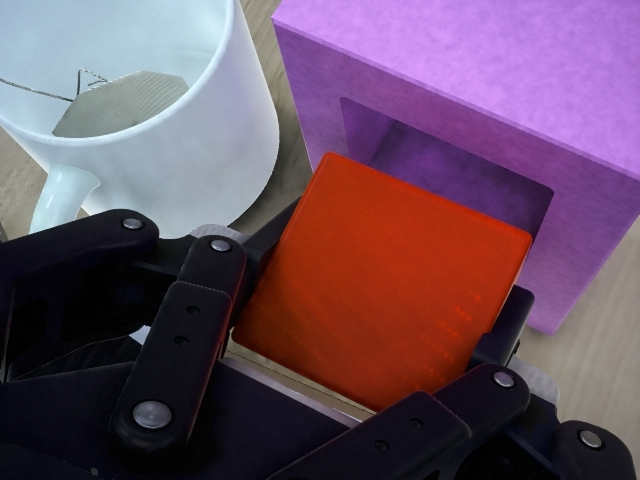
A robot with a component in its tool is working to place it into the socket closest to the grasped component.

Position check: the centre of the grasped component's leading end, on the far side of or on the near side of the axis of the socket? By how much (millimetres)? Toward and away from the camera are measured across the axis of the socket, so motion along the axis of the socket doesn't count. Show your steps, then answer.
Leading end at (430, 218), socket at (438, 189)
Gap along the axis ≈ 7.4 mm
Pushed straight in, it lands at (444, 195)
Its miss has a component of 2.8 px to the far side
Scale that way ≈ 1.46 px/mm
Offset = 2.8 / 1.46 = 1.9 mm
=> 1.9 mm to the far side
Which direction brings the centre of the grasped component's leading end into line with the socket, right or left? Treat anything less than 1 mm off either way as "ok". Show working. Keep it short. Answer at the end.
Leading end at (430, 218), socket at (438, 189)
Gap along the axis ≈ 7.4 mm
Pushed straight in, it lands at (444, 195)
Its miss has a component of 7.4 px right
Scale that way ≈ 3.86 px/mm
Offset = 7.4 / 3.86 = 1.9 mm
=> left
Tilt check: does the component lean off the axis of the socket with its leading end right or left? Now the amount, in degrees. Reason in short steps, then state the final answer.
Leading end at (430, 218)
50 mm back along its center line: (347, 394)
If it were straight, that would be at (335, 387)
The difference has a component of 13.7 px right
At about 4.09 px/mm, that's 13.7 / 4.09 = 3.3 mm
Its rear end leans asin(3.3 / 50) = 4° that way, so its leading end points left
=> 4° left
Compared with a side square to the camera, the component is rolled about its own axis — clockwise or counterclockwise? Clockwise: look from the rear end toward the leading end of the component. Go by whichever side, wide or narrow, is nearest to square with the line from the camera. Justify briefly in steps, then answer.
Across its leading end, its midline runs from (342, 181) to (525, 258)
Square to the camera, that would run from (341, 176) to (523, 261)
So it's rolled about 8° counterclockwise
=> counterclockwise
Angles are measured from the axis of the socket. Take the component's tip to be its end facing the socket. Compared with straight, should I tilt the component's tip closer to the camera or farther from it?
Farther from the camera.
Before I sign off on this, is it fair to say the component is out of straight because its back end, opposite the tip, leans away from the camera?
Yes
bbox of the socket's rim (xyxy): [339, 93, 555, 268]
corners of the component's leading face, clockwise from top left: (327, 145), (536, 230), (517, 279), (353, 209)
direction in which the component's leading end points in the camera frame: [0.44, -0.88, 0.16]
